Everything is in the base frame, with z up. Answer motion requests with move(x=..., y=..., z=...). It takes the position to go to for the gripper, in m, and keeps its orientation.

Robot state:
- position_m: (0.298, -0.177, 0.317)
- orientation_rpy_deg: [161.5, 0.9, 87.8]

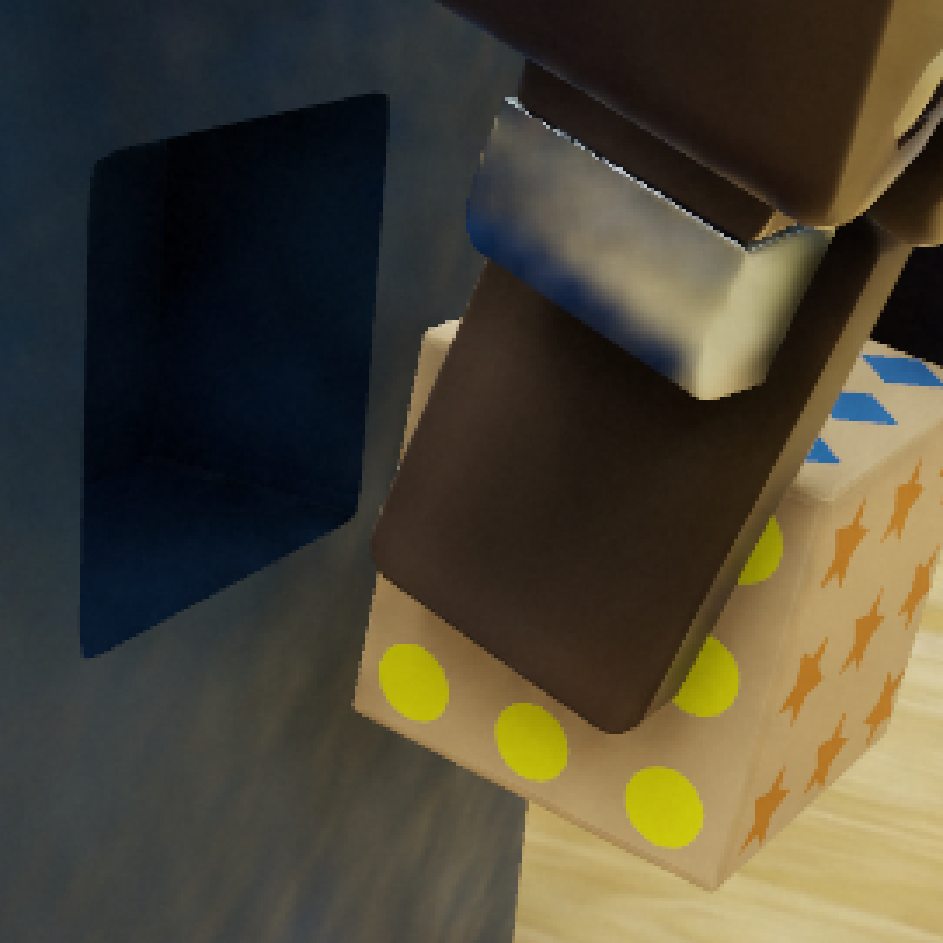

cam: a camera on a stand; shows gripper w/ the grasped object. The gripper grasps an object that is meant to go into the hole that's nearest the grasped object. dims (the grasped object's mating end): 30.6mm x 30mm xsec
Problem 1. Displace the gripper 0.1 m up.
move(x=0.298, y=-0.177, z=0.417)
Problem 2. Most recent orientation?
[161.5, 0.9, 87.8]
